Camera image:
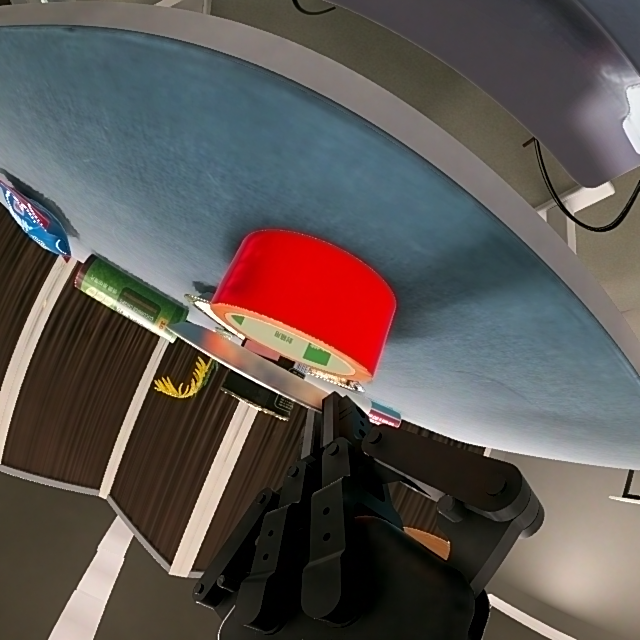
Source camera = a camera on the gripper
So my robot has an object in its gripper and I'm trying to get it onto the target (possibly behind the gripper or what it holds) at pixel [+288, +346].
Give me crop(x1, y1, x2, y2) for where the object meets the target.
crop(100, 190, 400, 490)
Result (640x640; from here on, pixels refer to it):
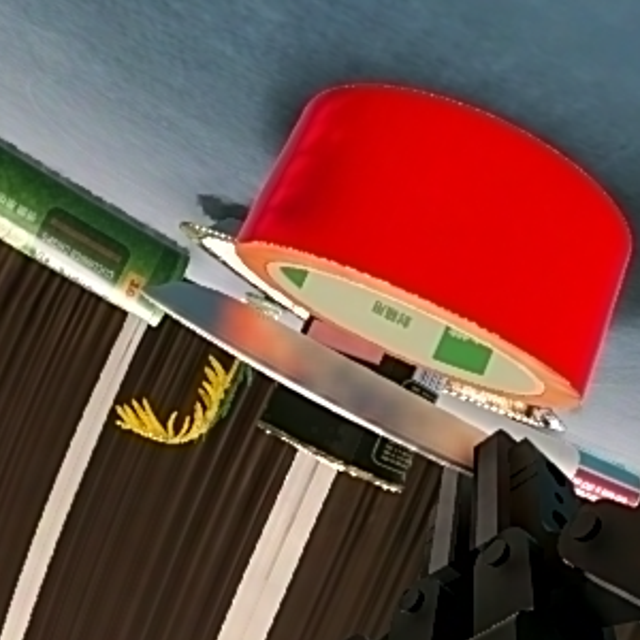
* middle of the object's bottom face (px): [365, 372]
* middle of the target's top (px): [402, 334]
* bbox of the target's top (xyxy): [233, 241, 580, 409]
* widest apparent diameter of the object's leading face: 370 px
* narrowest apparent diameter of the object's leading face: 13 px
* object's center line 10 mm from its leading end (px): [350, 401]
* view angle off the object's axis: 89°
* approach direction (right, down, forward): [0.38, -0.88, 0.27]
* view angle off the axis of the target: 81°
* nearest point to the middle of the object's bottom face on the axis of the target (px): [385, 371]
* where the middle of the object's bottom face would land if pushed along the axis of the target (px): [380, 340]

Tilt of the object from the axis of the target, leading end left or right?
right

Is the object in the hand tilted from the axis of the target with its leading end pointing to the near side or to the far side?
near side

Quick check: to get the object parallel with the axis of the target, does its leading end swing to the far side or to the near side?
far side

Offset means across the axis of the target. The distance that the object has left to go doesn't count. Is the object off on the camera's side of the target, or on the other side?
the other side

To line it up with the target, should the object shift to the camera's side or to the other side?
the camera's side
